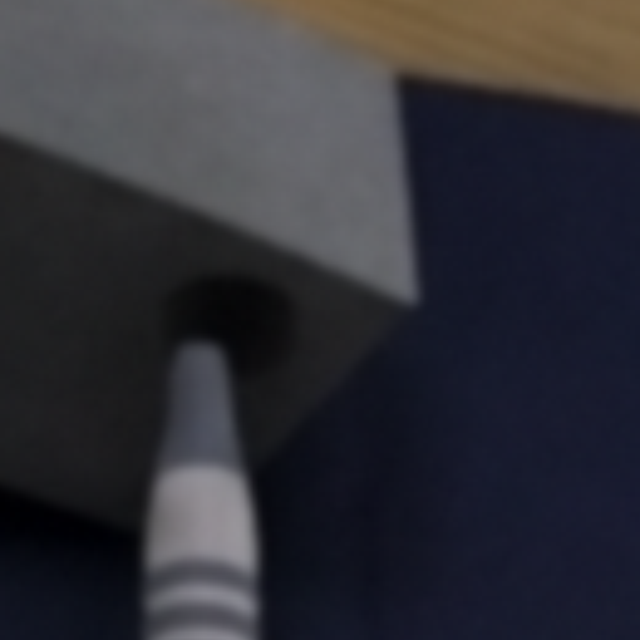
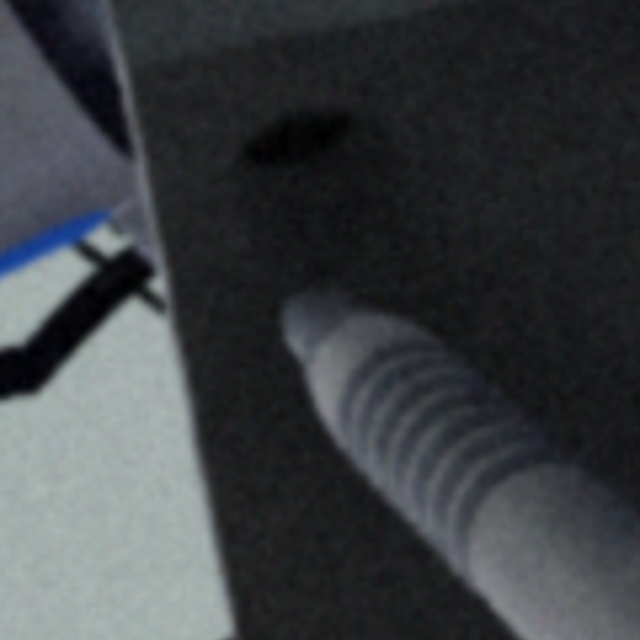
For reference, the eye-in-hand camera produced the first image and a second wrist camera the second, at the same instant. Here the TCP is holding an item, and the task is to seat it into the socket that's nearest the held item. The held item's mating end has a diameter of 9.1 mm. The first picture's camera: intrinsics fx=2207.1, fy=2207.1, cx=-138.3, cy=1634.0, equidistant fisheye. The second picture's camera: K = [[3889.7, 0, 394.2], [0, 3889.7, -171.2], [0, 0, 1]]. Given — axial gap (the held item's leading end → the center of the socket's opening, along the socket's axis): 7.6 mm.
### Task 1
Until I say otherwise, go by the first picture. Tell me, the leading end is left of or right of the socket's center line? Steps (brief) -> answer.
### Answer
Leading end at (199, 349), socket at (228, 327)
Gap along the axis ≈ 7.6 mm
Pushed straight in, it lands at (198, 291)
Its miss has a component of 29.4 px left
Scale that way ≈ 11.34 px/mm
Offset = 29.4 / 11.34 = 2.6 mm
Answer: Left

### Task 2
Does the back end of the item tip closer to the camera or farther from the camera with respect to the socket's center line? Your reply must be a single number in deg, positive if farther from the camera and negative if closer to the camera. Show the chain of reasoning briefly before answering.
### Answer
If it were straight, the item would be seen about 45° from end-on
It's seen about 55° from end-on
Its back end leans 55 - 45 = 10° farther from the camera, so its leading end points closer to the camera
Answer: 10

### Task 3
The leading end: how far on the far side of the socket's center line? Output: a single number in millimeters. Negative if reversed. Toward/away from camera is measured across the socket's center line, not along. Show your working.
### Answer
The first picture: leading end at (199, 349), socket at (228, 327)
The second picture: leading end at (309, 315), socket at (323, 205)
Let g be the gap along the axis, d the offset away from the first picture's camera, and s the offset to the right in the first picture
s ≈ -2.6 mm
In the first picture it looks 2.0 mm out along the axis: 0.7 g + 0.72 d + 0.01 s = 2.0
In the second picture it looks -3.3 mm across the axis (right is positive): 0.93 d - 0.37 s = -3.3
Solving: g = 7.6 mm, d = -4.6 mm
Answer: -4.6
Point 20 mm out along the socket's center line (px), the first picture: (230, 486)
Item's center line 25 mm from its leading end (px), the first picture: (201, 593)
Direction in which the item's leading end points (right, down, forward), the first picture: [0.05, -1.00, 0.02]
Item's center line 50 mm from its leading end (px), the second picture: (540, 539)
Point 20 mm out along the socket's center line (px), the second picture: (361, 313)
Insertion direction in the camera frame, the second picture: [-0.14, -0.25, 0.96]
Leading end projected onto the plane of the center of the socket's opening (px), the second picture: (296, 274)

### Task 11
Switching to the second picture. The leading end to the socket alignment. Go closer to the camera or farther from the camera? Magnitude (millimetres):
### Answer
Closer, 4.2 mm

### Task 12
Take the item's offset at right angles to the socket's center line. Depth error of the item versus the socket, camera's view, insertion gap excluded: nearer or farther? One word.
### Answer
farther

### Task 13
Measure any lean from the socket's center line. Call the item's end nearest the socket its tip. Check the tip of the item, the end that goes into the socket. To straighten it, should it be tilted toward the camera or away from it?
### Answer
Toward the camera
